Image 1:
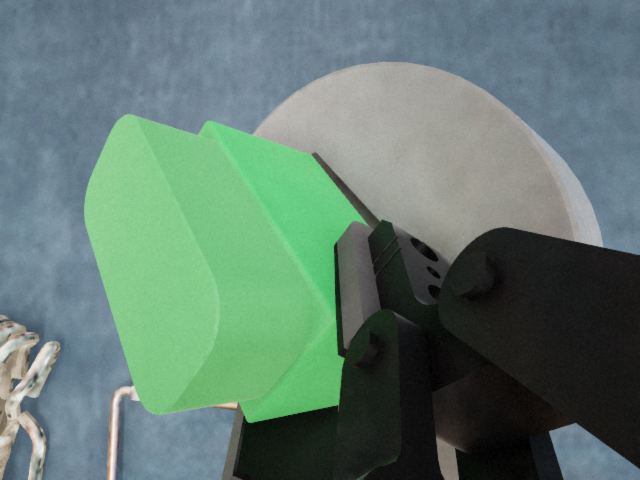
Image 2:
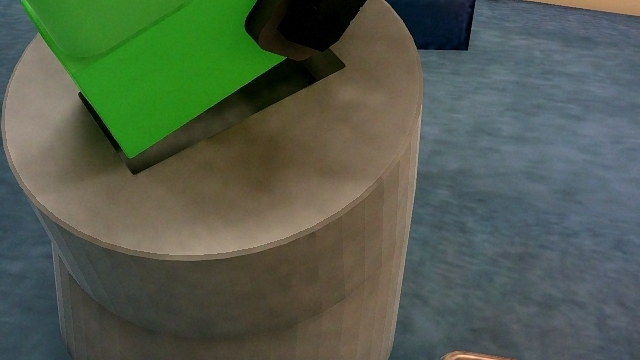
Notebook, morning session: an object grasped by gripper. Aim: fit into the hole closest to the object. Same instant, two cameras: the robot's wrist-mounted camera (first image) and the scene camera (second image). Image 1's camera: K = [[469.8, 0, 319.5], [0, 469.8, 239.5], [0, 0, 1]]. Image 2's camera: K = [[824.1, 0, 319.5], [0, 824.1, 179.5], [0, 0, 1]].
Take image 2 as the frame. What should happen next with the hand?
Tilt the object's back end 8° right and 4° away from the camera, pivoting on its leading end. Move the object 2.0 mm right. Then push it straight in.
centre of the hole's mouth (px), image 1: (346, 274)
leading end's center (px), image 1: (335, 266)
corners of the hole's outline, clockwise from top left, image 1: (314, 150), (477, 325), (382, 413), (253, 237)
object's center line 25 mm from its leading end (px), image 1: (264, 258)
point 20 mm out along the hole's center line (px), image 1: (302, 277)
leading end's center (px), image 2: (201, 62)
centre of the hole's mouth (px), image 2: (212, 79)
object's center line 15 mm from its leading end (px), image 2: (184, 26)
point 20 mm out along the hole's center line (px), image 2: (201, 26)
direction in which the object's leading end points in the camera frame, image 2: [0.17, 0.51, 0.84]
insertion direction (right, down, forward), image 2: [0.05, 0.60, 0.80]
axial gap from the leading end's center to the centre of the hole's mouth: 6.1 mm
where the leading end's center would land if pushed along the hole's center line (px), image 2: (204, 78)
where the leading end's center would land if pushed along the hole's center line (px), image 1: (347, 266)
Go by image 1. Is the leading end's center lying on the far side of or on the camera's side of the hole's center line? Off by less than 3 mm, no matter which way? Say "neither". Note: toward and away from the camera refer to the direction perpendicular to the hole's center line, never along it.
neither
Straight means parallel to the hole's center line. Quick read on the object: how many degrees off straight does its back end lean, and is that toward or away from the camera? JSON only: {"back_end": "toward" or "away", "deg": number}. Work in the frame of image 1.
{"back_end": "away", "deg": 6}
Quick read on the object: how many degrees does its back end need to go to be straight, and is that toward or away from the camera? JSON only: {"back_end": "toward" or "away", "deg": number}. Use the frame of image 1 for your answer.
{"back_end": "toward", "deg": 6}
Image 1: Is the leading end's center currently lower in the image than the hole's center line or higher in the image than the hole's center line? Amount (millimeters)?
2.3 mm higher
